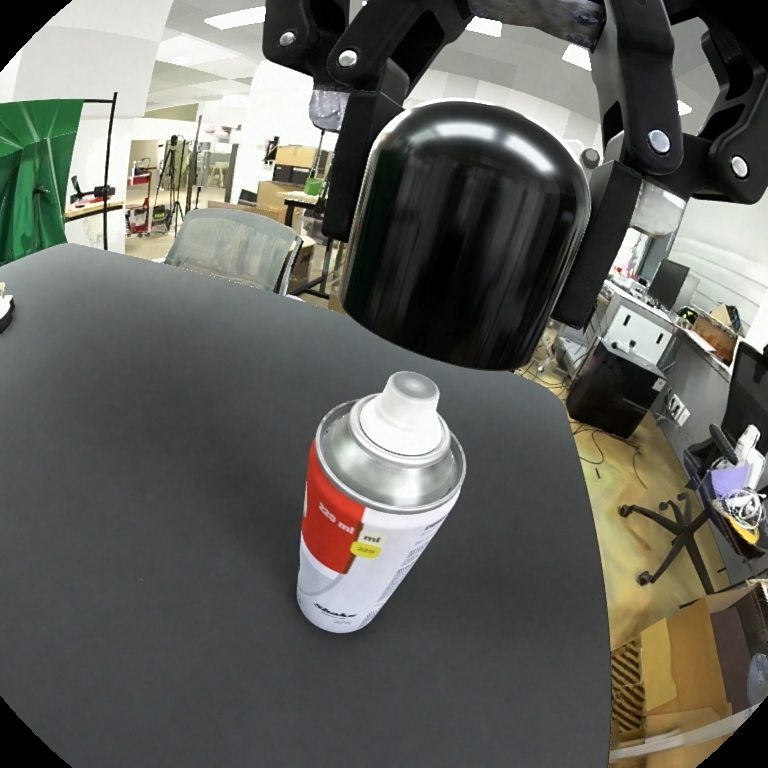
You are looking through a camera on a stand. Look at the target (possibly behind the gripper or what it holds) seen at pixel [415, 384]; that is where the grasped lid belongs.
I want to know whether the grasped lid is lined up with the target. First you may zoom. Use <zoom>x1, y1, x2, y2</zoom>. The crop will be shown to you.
<zoom>200, 130, 600, 530</zoom>
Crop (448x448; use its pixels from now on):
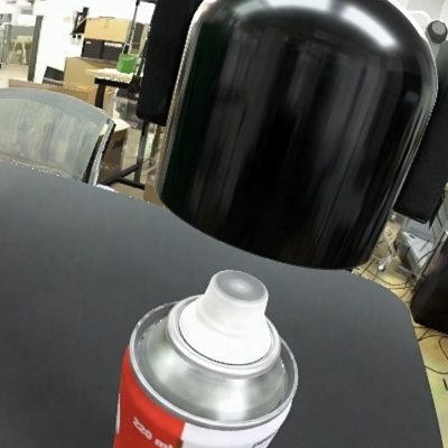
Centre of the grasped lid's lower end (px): (267, 206)
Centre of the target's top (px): (240, 285)
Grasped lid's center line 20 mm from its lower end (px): (294, 124)
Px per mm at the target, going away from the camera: 2.1
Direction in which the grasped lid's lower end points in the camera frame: [-0.23, 0.81, 0.54]
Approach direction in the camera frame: [-0.23, 0.81, 0.55]
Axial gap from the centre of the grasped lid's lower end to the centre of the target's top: 20.9 mm
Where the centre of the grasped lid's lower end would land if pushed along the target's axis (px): (242, 279)
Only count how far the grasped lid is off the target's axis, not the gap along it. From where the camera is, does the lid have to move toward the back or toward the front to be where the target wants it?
front
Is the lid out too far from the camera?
Yes
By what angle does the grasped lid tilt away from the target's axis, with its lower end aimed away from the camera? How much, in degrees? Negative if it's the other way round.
0
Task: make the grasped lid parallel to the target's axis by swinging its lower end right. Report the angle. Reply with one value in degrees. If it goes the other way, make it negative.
0
